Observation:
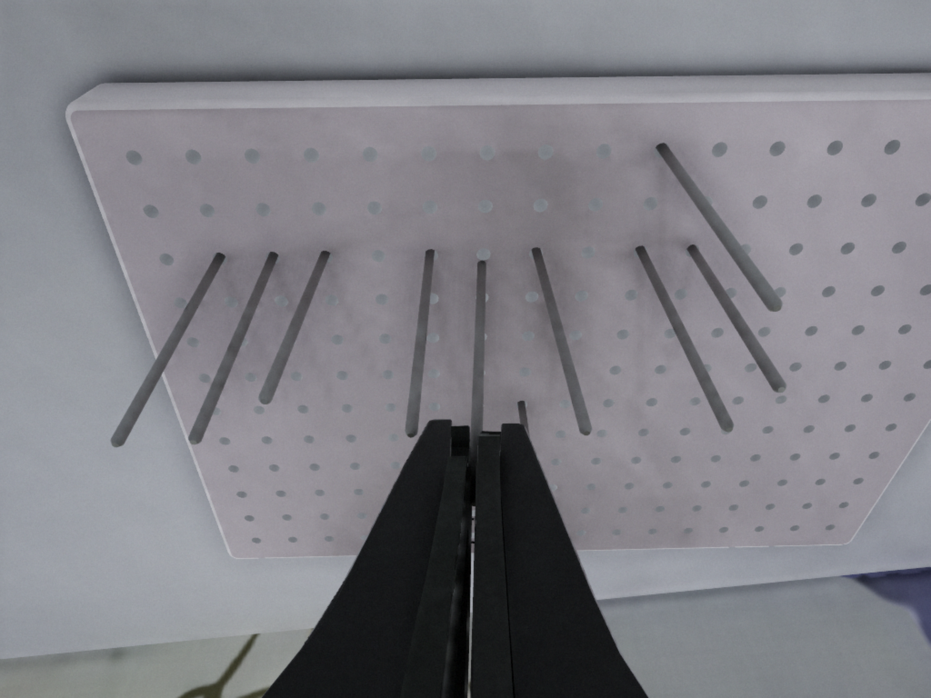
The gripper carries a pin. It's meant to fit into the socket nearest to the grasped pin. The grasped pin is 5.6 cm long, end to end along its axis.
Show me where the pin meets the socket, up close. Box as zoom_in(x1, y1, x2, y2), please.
zoom_in(400, 210, 550, 360)
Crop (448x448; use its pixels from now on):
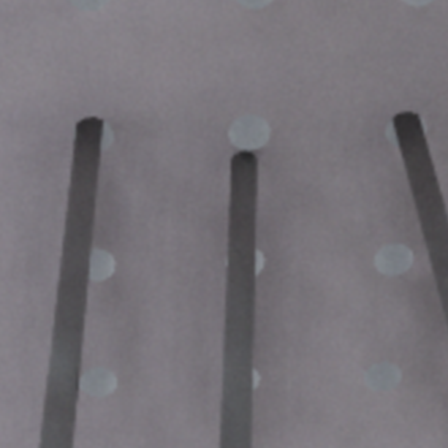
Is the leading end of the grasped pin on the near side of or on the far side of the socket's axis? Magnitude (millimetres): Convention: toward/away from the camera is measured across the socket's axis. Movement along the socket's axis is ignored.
Far side, 1.6 mm
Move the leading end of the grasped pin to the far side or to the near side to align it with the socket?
Near side
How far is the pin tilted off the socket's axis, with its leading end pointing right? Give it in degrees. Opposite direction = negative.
3
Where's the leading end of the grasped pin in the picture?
[244, 157]
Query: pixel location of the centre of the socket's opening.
[249, 132]
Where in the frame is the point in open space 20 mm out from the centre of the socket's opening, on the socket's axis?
[266, 314]
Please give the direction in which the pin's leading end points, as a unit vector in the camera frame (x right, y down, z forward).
[0.04, -0.63, 0.77]
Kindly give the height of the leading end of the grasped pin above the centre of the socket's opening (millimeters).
0.4 mm
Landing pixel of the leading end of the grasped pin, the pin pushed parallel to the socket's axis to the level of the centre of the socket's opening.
[244, 154]
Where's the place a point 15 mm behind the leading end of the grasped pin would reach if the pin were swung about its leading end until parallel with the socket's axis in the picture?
[255, 290]
